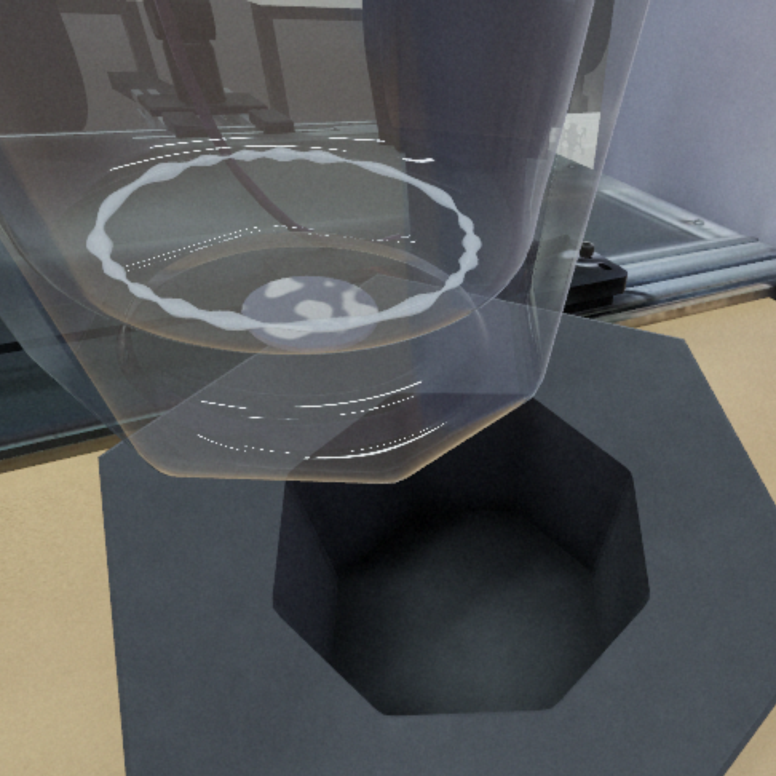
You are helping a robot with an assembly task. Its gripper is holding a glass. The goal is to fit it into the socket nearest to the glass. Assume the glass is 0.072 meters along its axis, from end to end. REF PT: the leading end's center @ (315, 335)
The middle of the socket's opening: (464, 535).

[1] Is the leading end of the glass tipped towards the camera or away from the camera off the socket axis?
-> towards

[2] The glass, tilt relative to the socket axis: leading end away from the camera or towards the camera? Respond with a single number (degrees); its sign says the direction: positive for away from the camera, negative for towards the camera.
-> -11.0

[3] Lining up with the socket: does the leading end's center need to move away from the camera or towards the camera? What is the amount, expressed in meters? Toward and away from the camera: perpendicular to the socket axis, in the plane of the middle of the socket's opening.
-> towards, 0.0086 m

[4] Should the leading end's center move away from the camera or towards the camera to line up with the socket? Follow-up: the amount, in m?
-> towards, 0.0086 m

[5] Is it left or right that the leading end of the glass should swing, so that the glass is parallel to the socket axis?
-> right

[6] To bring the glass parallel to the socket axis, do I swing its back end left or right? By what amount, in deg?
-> left, 5.4°

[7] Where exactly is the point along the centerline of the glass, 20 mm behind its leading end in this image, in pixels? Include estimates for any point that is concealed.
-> (272, 93)

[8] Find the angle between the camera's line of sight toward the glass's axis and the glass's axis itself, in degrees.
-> 58.7°

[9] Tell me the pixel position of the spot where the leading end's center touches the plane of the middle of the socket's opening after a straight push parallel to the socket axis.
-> (367, 501)

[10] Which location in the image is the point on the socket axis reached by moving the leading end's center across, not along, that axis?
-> (458, 382)

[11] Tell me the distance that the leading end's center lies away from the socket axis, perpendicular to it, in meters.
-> 0.0161 m
